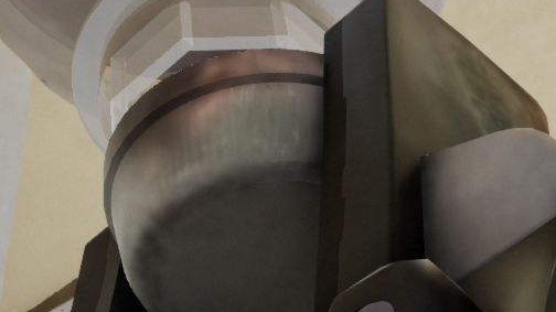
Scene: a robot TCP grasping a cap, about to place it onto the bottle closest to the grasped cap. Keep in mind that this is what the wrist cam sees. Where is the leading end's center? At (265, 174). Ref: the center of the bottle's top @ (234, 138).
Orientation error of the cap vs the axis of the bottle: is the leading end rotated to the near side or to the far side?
Near side

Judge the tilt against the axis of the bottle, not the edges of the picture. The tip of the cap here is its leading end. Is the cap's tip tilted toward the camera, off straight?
Yes.

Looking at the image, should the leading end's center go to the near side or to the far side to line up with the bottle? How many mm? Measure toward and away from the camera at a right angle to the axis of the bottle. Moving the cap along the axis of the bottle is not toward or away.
Near side, 0.2 mm

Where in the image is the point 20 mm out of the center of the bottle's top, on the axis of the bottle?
(248, 286)

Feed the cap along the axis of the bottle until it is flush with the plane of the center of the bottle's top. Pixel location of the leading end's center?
(261, 137)

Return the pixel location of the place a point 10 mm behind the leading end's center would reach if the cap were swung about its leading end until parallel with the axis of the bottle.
(274, 248)
